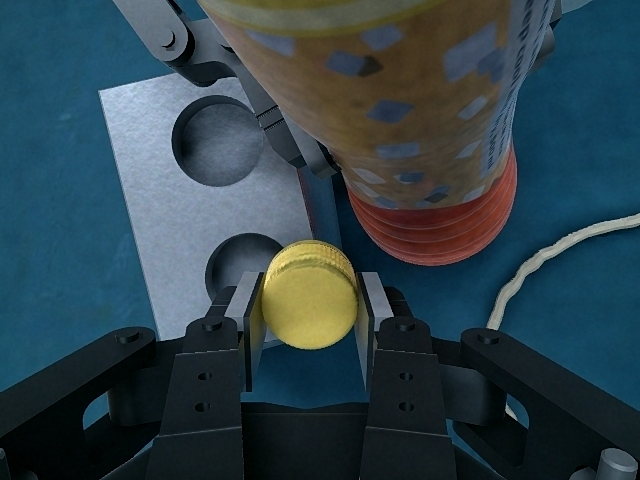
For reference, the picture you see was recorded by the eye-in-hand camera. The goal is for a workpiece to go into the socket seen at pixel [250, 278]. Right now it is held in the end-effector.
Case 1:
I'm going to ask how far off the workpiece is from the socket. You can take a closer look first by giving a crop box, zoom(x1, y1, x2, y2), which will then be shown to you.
zoom(120, 120, 480, 480)
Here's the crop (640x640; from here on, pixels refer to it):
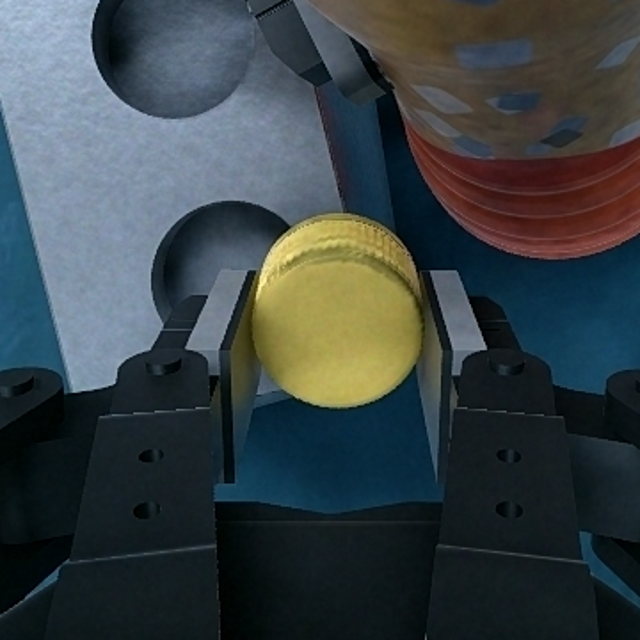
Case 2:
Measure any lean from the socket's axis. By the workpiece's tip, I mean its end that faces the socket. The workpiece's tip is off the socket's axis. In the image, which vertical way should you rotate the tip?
Down
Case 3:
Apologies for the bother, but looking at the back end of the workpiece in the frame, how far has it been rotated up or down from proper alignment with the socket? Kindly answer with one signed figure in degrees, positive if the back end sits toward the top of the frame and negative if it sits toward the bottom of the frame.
-15°
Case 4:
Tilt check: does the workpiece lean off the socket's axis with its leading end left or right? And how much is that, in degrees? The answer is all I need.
0°
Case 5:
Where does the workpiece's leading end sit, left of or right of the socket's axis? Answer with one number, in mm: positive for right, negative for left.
22.2
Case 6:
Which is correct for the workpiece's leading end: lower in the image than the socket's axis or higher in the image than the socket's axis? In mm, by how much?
0.4 mm lower
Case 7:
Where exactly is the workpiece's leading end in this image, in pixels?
(339, 289)
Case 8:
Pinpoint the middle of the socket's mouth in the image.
(231, 281)
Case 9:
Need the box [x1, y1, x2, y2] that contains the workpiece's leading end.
[259, 213, 417, 360]
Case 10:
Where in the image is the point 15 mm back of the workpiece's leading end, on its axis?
(338, 321)
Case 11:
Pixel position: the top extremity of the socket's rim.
(231, 200)
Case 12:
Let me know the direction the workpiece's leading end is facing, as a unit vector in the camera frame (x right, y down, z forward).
[-0.01, -0.29, 0.96]
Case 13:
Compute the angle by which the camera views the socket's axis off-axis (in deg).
10
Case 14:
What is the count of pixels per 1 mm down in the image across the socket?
4.8
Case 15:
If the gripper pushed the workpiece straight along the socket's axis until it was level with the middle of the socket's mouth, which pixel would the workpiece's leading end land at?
(339, 282)
